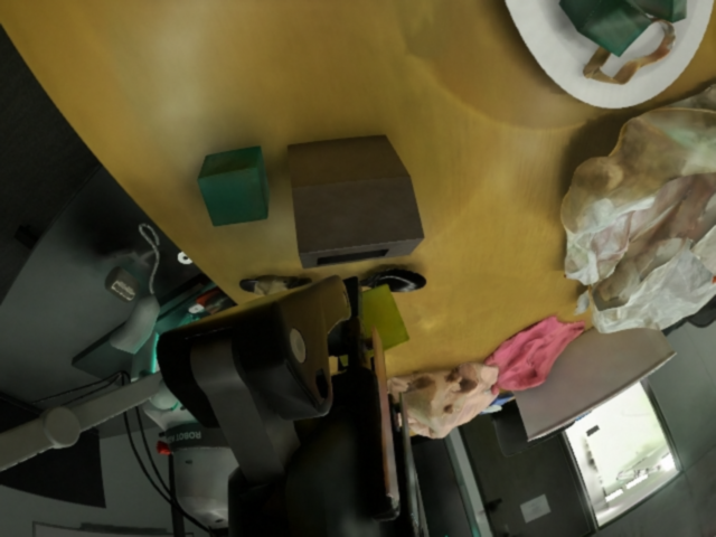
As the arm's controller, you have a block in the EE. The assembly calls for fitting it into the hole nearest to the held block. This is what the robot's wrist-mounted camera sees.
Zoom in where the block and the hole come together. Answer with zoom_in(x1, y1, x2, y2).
zoom_in(250, 200, 420, 370)
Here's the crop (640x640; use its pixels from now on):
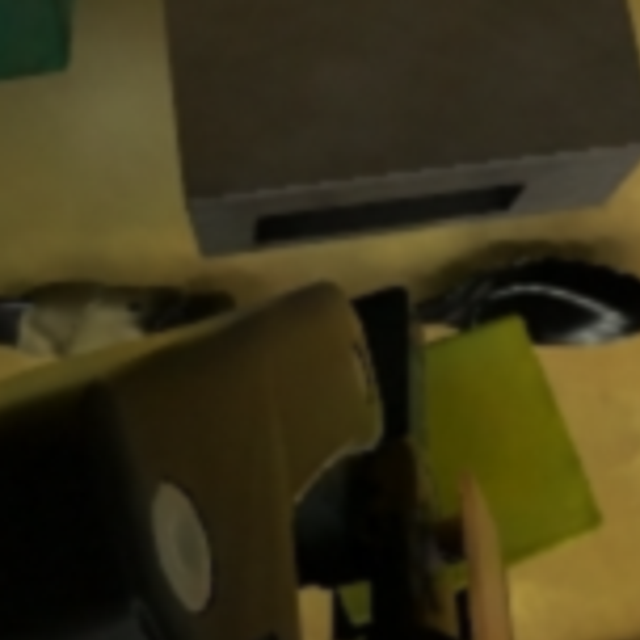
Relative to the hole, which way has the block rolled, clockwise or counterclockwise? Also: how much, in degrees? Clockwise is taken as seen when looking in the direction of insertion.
counterclockwise, 10.1°
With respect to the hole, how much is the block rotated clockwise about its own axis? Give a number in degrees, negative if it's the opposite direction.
-10.1
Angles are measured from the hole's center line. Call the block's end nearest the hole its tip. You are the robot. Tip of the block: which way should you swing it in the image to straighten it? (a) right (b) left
a
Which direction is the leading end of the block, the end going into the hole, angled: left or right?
left
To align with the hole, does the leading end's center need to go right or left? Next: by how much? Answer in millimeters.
right, 2 mm
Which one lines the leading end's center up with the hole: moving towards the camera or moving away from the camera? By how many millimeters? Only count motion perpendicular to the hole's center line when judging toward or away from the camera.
Unclear from this view: probably between 5 mm towards and 5 mm away. A closer look or another angle would help.
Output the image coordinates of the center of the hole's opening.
(387, 214)
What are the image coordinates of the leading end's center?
(394, 358)
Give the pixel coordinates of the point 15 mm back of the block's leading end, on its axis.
(438, 472)
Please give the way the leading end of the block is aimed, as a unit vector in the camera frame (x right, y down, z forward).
[-0.35, -0.91, 0.19]
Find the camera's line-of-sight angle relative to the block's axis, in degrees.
82.8°
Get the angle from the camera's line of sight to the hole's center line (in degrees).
75.9°
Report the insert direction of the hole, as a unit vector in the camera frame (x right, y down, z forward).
[-0.16, -0.97, 0.21]
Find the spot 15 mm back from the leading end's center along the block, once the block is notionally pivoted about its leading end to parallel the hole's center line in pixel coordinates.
(413, 478)
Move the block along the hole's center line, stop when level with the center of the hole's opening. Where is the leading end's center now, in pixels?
(371, 210)
